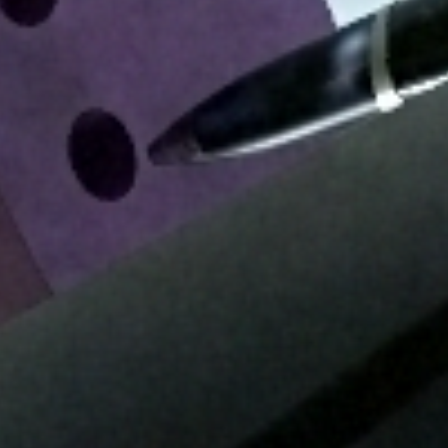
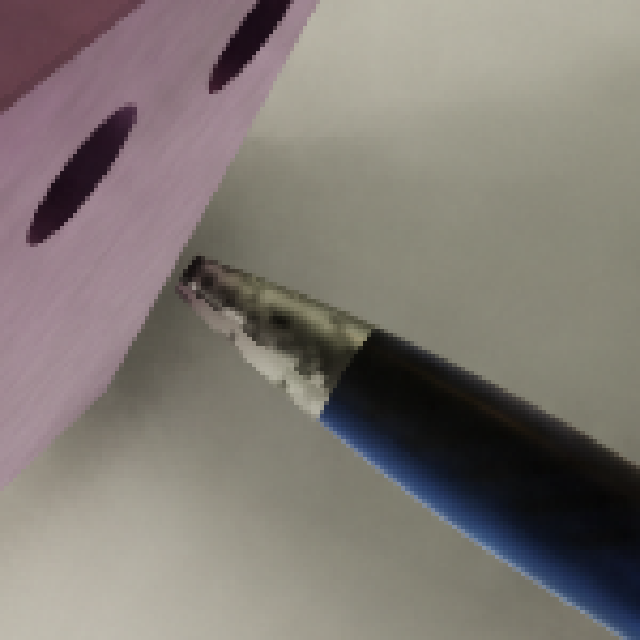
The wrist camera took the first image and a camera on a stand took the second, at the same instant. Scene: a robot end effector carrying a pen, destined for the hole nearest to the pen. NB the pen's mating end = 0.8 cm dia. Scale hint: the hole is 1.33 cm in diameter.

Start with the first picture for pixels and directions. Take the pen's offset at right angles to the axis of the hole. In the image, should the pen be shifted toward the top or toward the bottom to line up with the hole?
Toward the top

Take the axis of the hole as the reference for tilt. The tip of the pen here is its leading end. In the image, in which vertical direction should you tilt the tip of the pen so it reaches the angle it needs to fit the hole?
Up

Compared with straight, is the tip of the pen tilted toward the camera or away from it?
The tip is tilted 6° away from the camera.

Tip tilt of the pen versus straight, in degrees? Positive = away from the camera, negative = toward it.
+6°
